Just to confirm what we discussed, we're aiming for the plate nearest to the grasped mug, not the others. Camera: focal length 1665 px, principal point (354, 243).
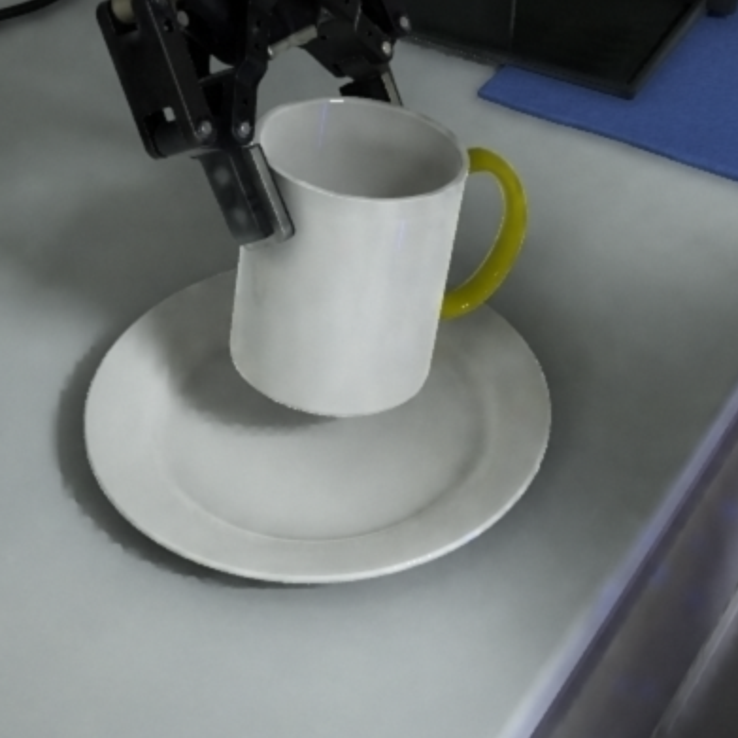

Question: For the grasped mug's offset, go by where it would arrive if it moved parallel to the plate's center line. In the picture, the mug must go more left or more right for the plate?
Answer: More left
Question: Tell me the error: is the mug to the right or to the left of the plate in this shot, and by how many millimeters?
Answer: To the right, 5 millimeters
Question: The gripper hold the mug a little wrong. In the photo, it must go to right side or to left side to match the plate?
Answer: Left side
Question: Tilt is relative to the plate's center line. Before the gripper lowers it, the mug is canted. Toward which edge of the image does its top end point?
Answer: Right
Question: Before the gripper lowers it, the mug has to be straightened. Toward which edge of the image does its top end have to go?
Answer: Left
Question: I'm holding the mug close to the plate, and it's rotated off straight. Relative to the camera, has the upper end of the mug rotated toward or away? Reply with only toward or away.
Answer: away
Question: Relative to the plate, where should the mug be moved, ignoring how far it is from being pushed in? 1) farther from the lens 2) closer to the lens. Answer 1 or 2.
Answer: 2
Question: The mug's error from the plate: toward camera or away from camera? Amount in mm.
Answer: Away from camera, 8 mm.
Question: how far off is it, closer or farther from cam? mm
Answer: farther, 8 mm
